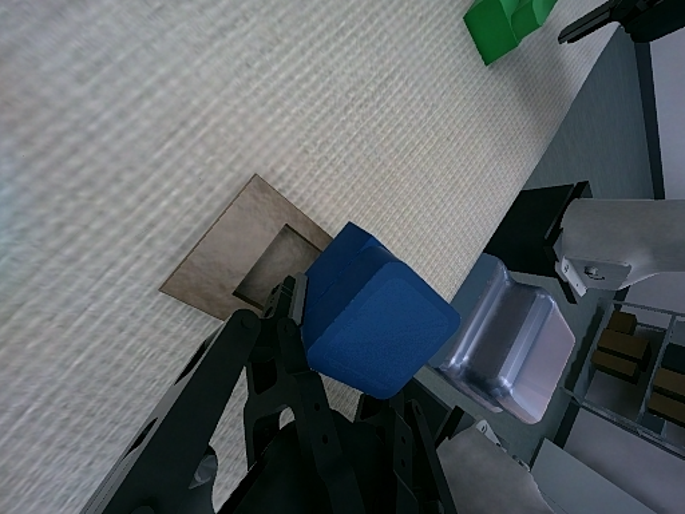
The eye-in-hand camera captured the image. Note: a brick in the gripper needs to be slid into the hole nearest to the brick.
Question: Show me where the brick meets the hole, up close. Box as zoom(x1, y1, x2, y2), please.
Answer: zoom(150, 120, 430, 400)
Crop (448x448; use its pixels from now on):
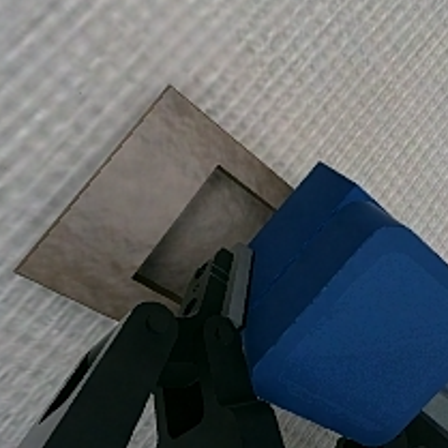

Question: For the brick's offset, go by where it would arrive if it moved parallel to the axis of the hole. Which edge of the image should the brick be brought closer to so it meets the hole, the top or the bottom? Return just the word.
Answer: bottom

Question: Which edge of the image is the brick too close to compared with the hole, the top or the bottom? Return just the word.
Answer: top

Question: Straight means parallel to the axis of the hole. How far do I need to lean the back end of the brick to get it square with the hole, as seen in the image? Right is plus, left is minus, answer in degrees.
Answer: 10°

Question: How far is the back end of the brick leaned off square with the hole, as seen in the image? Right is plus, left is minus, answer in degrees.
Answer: -10°

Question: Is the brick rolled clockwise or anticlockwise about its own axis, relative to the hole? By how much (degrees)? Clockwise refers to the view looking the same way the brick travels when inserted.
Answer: 0°

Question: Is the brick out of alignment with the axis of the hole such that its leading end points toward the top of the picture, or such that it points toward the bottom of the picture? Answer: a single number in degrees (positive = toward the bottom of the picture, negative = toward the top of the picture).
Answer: -12

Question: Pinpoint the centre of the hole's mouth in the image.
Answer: [232, 256]

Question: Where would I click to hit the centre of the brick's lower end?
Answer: [322, 260]

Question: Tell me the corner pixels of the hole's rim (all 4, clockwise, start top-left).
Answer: [218, 163], [313, 238], [244, 340], [130, 278]

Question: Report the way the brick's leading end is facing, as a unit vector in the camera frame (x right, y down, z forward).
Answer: [-0.28, -0.33, 0.90]

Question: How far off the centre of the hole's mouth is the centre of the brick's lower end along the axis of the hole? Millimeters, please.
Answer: Hard to tell from this far: probably 29 to 47 mm. A closer look would settle it.

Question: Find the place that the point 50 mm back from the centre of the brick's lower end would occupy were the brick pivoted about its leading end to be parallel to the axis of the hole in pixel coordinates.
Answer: [399, 297]

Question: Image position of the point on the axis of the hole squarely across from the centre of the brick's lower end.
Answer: [254, 275]

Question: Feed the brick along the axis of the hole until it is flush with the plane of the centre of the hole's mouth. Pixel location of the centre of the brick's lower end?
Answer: [290, 245]
